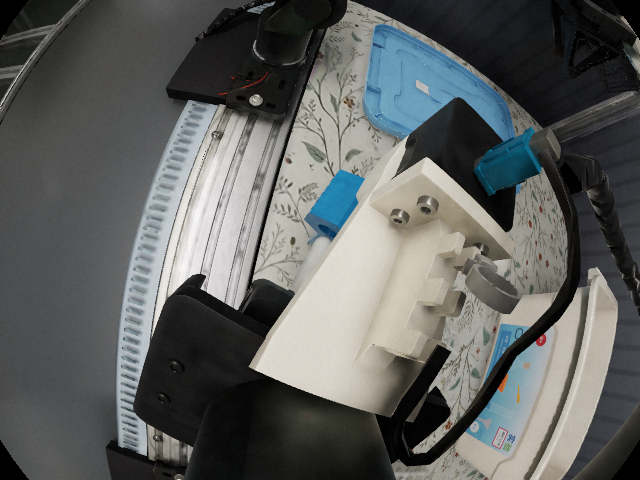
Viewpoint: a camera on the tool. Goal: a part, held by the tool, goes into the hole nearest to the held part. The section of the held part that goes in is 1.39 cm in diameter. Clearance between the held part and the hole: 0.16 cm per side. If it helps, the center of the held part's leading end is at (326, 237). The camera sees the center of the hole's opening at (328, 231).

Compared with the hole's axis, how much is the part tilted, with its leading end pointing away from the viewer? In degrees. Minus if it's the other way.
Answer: 6.5
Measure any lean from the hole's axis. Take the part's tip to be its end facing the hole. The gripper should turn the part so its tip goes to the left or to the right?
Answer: So the tip goes to the right.
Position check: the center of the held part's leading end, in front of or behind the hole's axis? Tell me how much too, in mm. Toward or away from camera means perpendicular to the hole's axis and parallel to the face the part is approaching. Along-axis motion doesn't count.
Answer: Can't tell exactly from this view: probably between 10 mm in front and 1 mm behind. I'd look again from closer, or from another side.
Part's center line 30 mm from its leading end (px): (308, 273)
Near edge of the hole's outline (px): (330, 228)
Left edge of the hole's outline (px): (318, 225)
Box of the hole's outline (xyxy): [318, 224, 338, 238]
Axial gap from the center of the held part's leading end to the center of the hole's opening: 5 mm
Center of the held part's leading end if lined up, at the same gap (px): (324, 237)
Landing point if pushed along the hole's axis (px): (330, 232)
